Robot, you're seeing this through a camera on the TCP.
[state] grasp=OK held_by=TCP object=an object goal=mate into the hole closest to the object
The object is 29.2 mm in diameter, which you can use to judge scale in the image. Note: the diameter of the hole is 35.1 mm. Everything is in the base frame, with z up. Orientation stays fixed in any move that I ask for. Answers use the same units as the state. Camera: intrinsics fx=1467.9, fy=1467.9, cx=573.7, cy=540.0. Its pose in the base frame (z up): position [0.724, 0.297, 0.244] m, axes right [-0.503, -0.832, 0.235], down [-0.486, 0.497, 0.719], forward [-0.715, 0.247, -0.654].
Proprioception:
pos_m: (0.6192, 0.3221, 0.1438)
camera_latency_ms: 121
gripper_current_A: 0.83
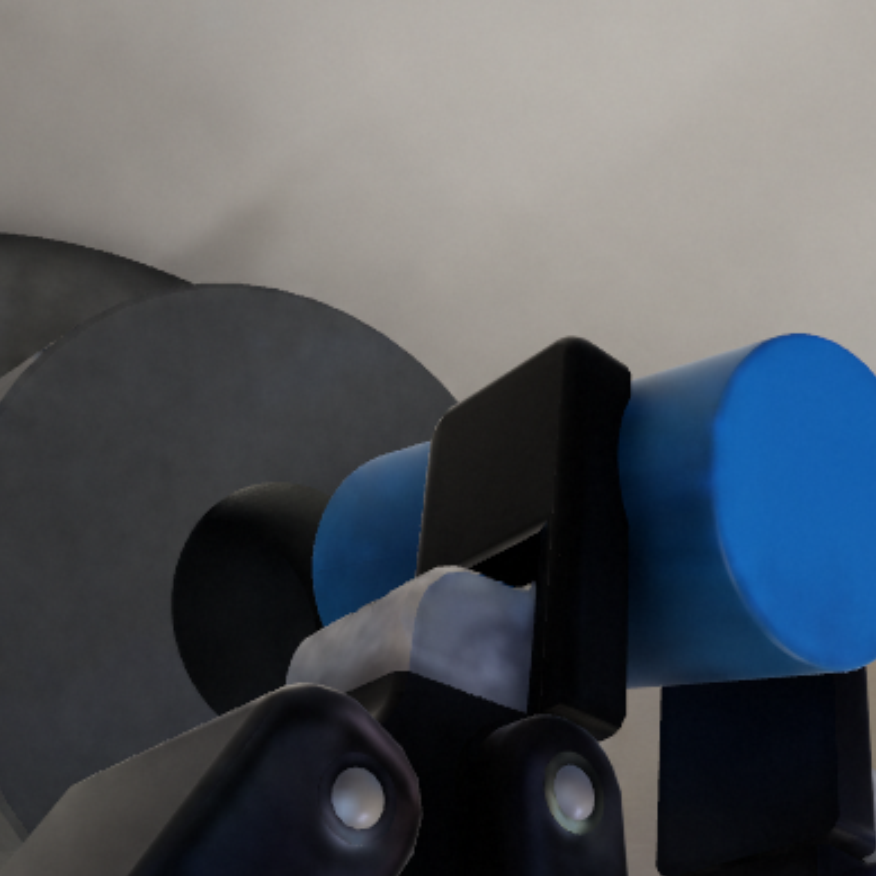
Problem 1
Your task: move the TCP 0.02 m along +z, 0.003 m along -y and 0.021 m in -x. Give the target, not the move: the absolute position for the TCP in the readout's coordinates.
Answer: (0.5982, 0.3191, 0.1638)
